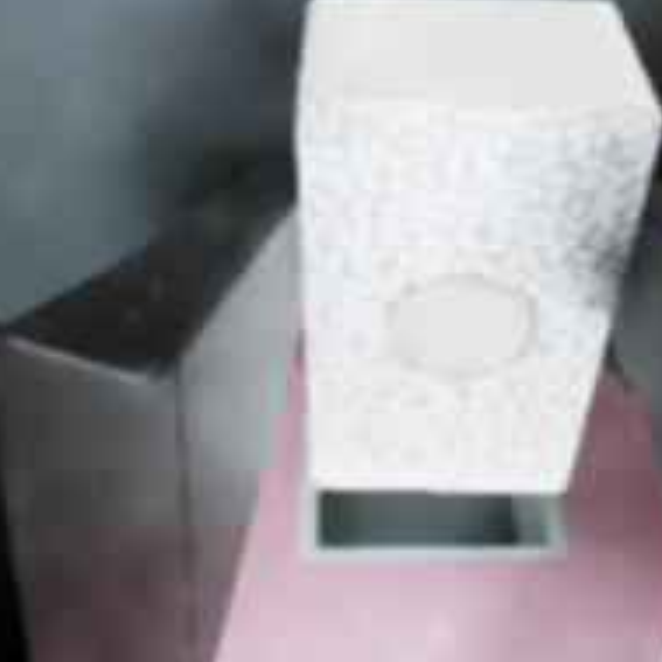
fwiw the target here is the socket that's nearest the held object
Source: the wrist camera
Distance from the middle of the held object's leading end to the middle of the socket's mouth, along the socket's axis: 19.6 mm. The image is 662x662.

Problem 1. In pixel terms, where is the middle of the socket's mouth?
(427, 481)

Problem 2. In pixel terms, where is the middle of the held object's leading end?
(433, 426)

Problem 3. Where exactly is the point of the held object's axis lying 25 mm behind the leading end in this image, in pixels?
(445, 319)

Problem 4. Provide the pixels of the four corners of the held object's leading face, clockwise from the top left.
(319, 364), (542, 370), (563, 496), (310, 489)

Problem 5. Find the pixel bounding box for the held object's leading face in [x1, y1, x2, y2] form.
[310, 364, 563, 496]

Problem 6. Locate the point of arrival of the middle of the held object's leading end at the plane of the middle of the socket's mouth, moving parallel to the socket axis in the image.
(426, 494)

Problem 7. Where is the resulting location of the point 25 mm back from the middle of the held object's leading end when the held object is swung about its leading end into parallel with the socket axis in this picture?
(446, 319)

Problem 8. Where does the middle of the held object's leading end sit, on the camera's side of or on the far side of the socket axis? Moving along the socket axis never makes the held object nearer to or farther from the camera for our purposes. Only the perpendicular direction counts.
camera's side

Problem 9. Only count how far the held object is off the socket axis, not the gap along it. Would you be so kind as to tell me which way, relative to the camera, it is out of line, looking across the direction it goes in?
Toward the camera

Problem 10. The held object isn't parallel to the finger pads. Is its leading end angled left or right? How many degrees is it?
1° right

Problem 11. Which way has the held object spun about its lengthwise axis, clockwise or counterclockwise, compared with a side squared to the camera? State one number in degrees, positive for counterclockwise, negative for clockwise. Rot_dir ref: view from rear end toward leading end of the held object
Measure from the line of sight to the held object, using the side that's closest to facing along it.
8

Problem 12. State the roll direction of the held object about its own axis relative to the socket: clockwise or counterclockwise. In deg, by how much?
2° clockwise

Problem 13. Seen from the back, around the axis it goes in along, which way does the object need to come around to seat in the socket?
Counterclockwise

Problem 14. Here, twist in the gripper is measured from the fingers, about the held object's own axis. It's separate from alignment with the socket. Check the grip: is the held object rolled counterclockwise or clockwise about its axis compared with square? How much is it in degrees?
1° counterclockwise
